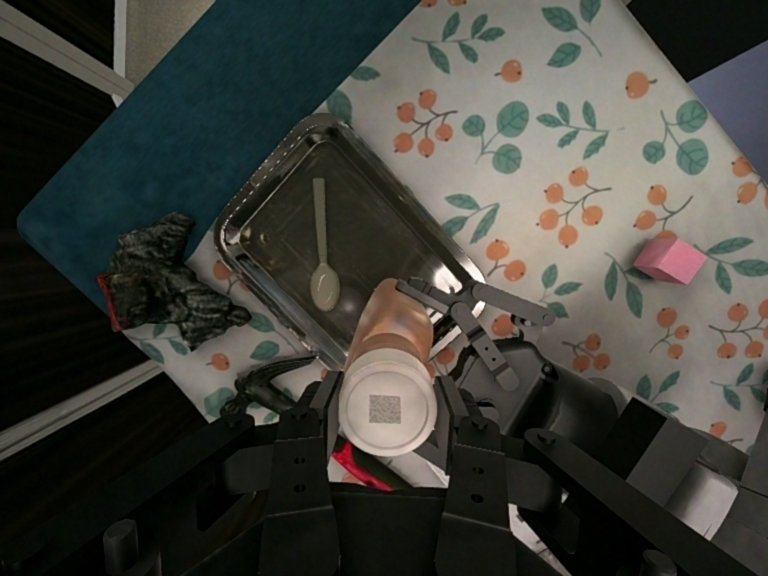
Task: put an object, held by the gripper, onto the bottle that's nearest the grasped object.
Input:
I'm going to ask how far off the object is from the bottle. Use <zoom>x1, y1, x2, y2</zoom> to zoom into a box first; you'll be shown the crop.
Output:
<zoom>330, 330, 500, 500</zoom>
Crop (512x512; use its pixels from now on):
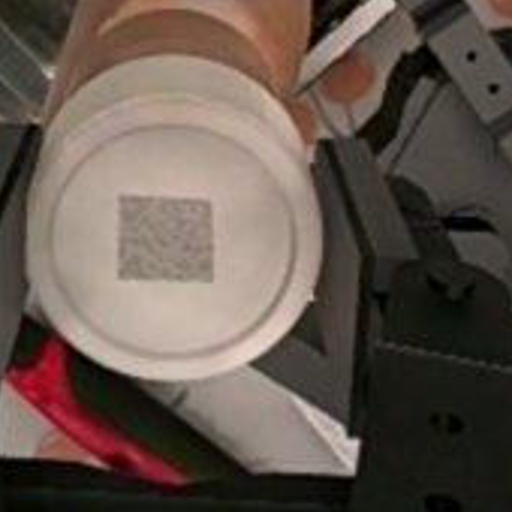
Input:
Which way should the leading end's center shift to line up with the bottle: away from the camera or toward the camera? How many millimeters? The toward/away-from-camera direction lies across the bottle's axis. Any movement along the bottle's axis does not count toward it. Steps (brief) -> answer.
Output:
Leading end at [172, 187], bottle at [172, 155]
Gap along the axis ≈ 4.6 mm
Pushed straight on, it lands at [172, 174]
Its miss has a component of 19.6 px away from the camera
Scale that way ≈ 6.19 px/mm
Offset = 19.6 / 6.19 = 3.2 mm
=> toward, 3.2 mm
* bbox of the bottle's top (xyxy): [54, 39, 291, 266]
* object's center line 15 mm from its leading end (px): [171, 234]
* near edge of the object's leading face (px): [171, 54]
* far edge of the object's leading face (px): [173, 315]
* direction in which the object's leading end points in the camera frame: [0.02, -0.13, 0.99]
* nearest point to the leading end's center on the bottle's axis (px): [172, 167]
